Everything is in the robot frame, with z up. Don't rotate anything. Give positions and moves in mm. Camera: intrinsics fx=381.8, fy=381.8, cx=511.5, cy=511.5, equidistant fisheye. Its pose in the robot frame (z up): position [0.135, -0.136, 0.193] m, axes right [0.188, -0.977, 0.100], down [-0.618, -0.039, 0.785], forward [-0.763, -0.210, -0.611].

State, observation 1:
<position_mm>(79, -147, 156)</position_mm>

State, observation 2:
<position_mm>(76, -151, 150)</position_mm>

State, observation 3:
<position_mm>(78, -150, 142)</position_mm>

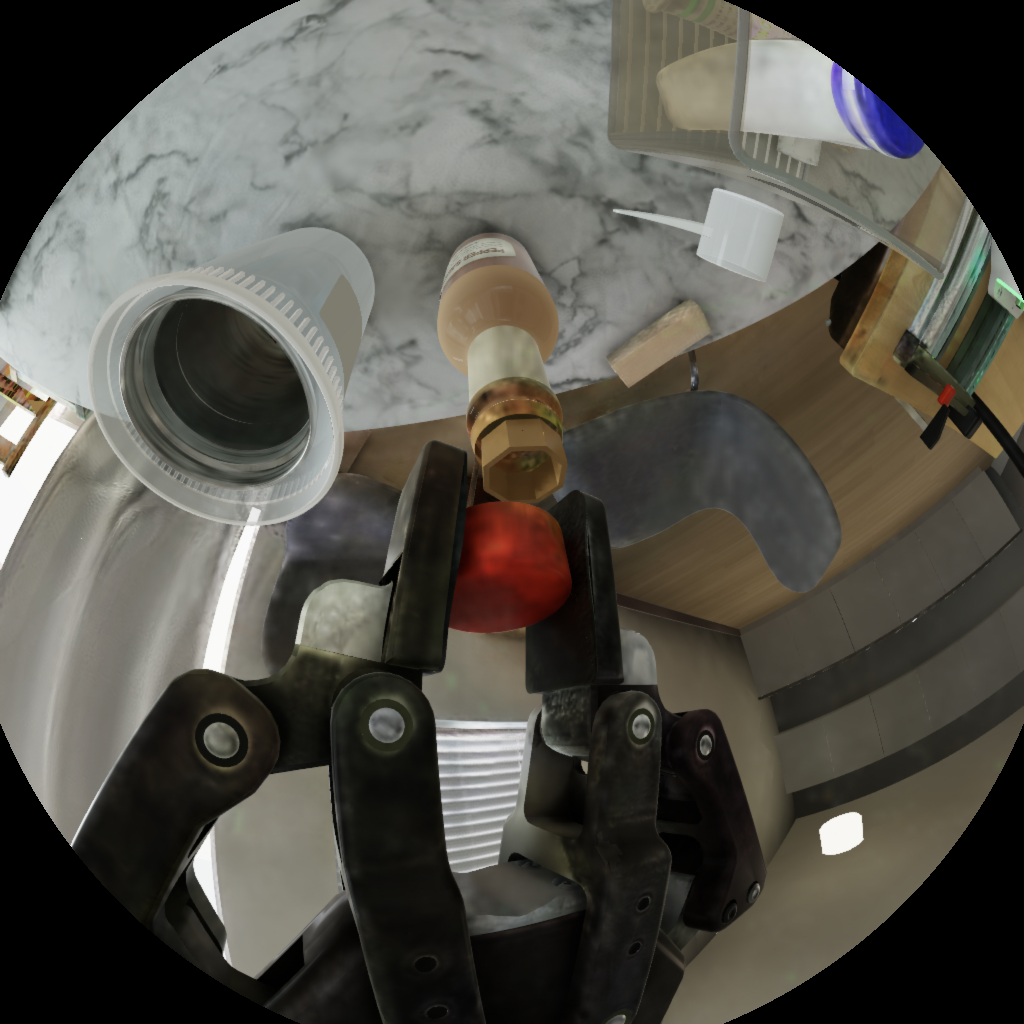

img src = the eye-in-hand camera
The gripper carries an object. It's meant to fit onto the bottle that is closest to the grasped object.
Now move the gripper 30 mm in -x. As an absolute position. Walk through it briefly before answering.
Now at (78, -150, 142)
Move by (-30, 0, 0)
x: 78 - 30 = 48
y: -150 + 0 = -150
z: 142 + 0 = 142
=> (48, -150, 142)
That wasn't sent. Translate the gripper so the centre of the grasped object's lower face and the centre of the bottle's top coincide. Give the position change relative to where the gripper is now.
(-3, -9, -21)
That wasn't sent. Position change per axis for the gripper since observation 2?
(2, 1, -8)
